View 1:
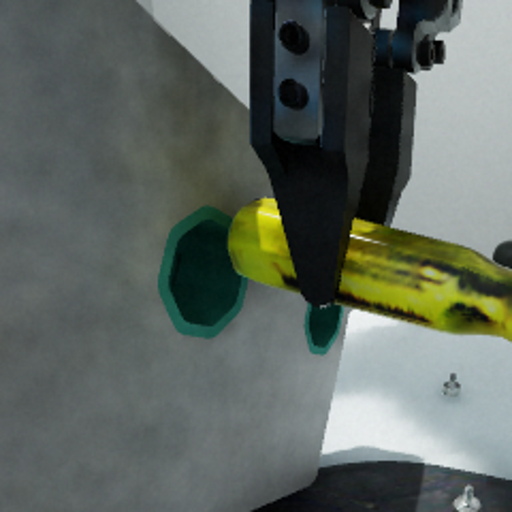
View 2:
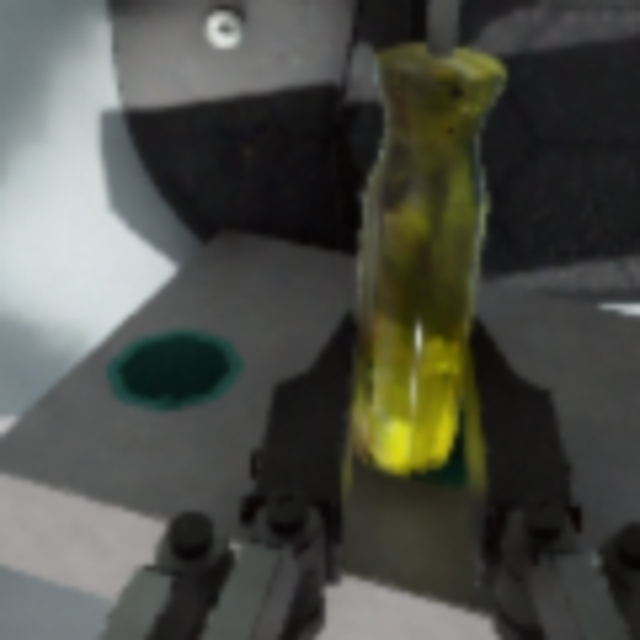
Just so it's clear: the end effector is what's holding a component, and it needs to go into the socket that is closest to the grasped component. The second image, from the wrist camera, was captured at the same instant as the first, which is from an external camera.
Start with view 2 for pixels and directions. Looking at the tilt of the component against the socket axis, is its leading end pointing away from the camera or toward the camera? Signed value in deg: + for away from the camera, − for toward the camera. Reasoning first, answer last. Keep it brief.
If it were straight, the component would be seen about 47° from end-on
It's seen about 53° from end-on
Its rear end leans 53 - 47 = 6° away from the camera, so its leading end points toward the camera
So: -6
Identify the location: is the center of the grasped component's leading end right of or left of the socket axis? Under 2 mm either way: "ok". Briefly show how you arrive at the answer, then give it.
Leading end at (401, 454), socket at (443, 435)
Gap along the axis ≈ 2.7 mm
Pushed straight in, it lands at (400, 463)
Its miss has a component of 40.5 px left
Scale that way ≈ 4.48 px/mm
Offset = 40.5 / 4.48 = 9.0 mm
So: Left
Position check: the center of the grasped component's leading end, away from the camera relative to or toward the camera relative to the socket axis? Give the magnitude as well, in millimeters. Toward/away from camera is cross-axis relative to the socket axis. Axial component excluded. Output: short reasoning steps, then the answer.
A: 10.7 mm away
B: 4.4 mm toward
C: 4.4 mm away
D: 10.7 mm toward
View 2: leading end at (401, 454), socket at (443, 435)
View 1: leading end at (246, 235), socket at (210, 274)
Let g be the gap along the axis, d the offset away from view 2's camera, and s the offset to the right in view 2
s ≈ -9.0 mm
In view 2 it looks -5.1 mm out along the axis: 0.75 g + 0.66 d + 0.02 s = -5.1
In view 1 it looks -11.6 mm across the axis (down is positive): 0.99 d + 0.11 s = -11.6
Solving: g = 2.9 mm, d = -10.7 mm
So: D
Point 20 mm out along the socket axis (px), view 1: (286, 287)
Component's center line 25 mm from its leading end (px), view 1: (334, 260)
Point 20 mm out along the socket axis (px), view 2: (451, 364)
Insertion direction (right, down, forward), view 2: [-0.06, 0.85, 0.53]
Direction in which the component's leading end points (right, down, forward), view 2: [-0.07, 0.90, 0.43]
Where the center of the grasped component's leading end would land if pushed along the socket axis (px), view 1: (236, 234)
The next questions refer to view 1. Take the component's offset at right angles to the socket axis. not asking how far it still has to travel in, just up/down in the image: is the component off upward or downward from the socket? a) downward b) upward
b
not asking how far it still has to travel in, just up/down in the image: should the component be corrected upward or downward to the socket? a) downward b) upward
a
